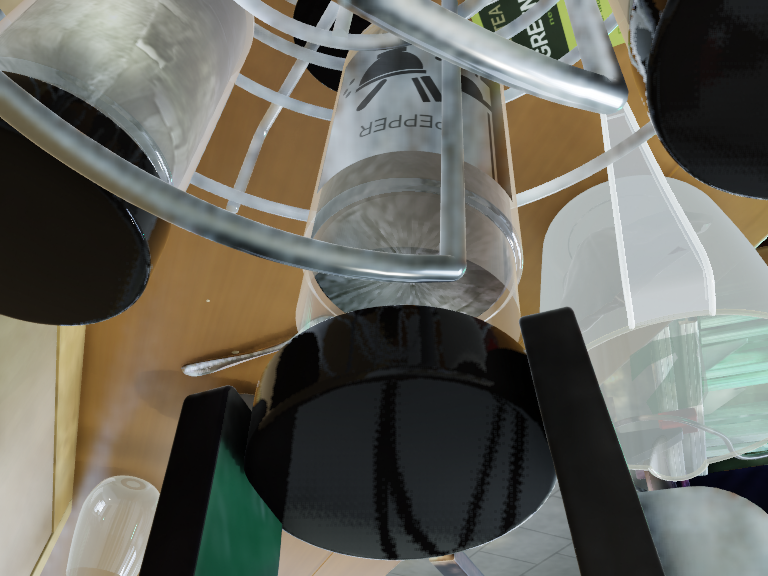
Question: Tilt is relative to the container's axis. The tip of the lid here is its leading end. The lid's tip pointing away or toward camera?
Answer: away

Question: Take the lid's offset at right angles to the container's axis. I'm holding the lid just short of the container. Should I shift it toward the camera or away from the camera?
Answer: I should shift it away from the camera.

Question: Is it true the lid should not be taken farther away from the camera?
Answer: No

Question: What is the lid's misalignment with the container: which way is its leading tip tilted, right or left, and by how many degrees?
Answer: Left, 4.8 degrees

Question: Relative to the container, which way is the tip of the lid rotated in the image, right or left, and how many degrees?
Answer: Left, 4.8 degrees
